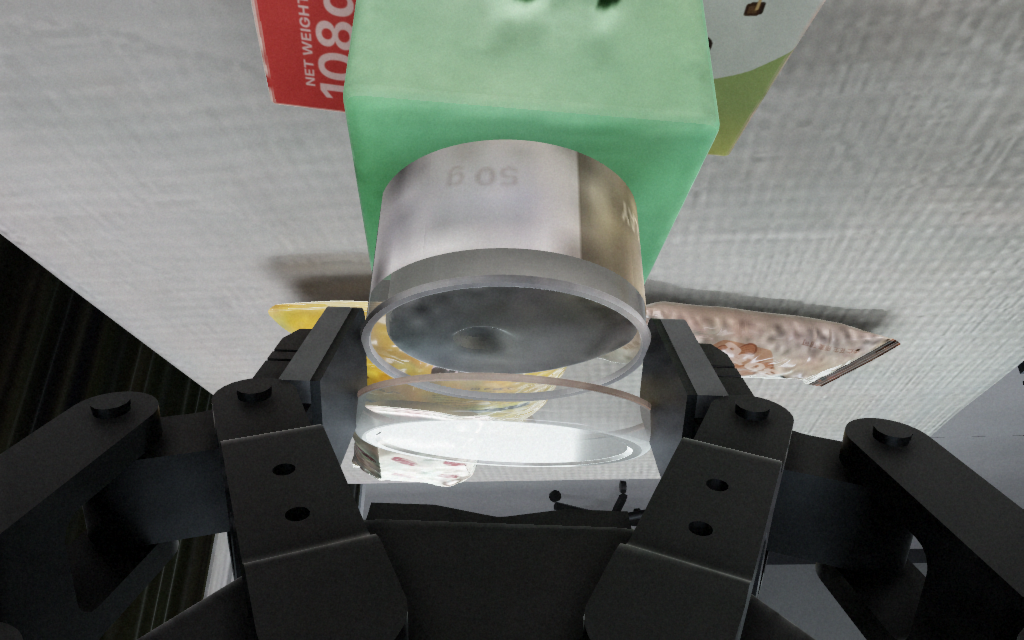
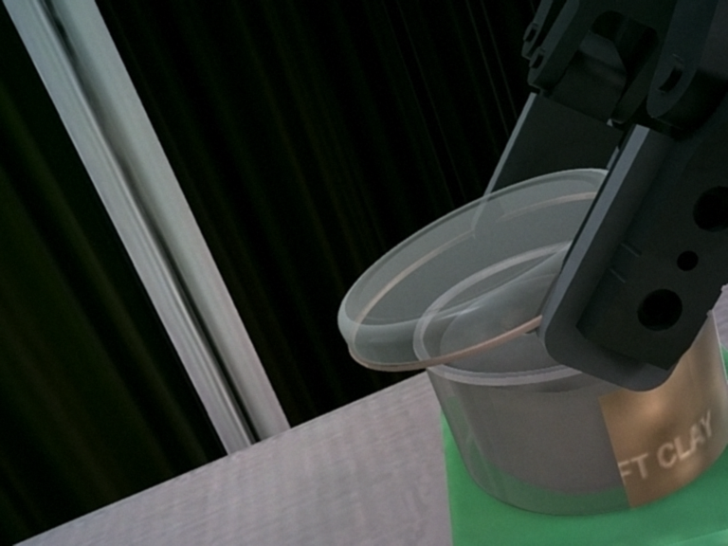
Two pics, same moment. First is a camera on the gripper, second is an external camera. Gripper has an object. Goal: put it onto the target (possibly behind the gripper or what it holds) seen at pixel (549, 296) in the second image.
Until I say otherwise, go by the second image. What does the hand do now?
Swing the object's back end 8.2° right, pivoting on its leading end. Shift the object 10.3 mm right and 1.3 mm away from the camera. Then push it straight on.
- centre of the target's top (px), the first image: (505, 353)
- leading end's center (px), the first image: (505, 409)
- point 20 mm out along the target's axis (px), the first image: (504, 447)
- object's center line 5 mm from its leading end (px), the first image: (504, 433)
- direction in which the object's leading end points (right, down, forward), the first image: [0.05, -0.95, 0.31]
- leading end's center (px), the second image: (488, 276)
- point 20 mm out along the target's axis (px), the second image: (522, 206)
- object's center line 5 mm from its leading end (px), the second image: (478, 255)
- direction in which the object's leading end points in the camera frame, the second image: [0.47, 0.84, 0.26]
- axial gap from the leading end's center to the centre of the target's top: 8.5 mm
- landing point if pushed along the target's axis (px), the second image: (501, 313)
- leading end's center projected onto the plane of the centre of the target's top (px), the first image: (505, 372)
